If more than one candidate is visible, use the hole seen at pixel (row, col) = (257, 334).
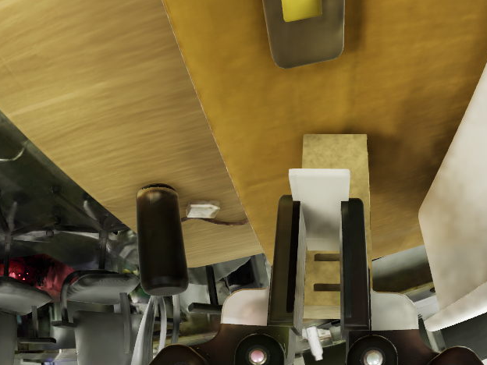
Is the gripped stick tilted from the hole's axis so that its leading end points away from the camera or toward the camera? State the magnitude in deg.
Toward, 3°

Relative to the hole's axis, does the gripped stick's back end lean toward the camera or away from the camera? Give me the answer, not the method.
Away

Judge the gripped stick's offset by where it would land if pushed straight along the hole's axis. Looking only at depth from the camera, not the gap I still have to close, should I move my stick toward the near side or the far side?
Toward the far side.

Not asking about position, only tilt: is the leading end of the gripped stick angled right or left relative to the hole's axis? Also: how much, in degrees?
0°

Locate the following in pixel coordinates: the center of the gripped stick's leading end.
(324,249)

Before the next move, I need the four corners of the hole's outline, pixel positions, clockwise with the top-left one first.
(314,253), (353,253), (353,261), (314,261)

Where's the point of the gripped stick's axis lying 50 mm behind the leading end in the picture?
(320,182)

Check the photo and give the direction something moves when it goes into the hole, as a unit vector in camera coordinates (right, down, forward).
[0.03, 0.56, 0.83]

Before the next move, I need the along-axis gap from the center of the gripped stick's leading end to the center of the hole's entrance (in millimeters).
21.7 mm

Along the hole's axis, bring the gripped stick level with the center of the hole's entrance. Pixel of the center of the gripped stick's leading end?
(324,264)

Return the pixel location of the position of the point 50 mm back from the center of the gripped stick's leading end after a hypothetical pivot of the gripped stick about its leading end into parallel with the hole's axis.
(321,192)

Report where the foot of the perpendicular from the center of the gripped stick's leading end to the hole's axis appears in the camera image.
(334,241)

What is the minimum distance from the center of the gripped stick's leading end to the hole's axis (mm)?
4.8 mm
